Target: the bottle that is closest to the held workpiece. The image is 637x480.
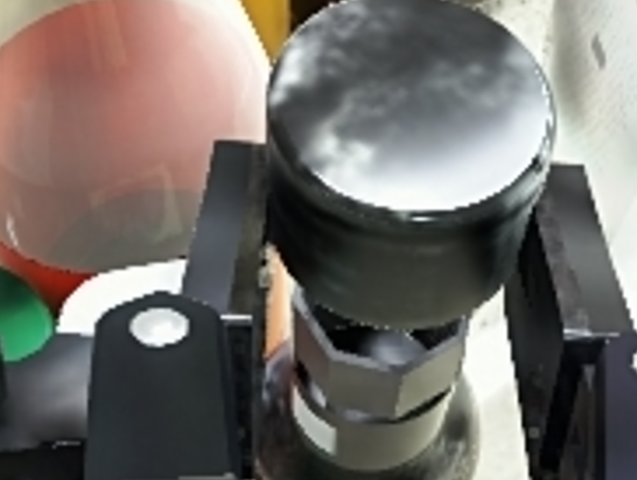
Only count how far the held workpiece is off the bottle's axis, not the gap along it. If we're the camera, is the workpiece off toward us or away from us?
toward us

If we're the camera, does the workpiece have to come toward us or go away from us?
away from us

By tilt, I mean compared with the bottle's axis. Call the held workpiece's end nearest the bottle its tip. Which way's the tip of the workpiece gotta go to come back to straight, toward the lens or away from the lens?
Away

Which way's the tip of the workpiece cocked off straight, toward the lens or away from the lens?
Toward

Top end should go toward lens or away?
toward
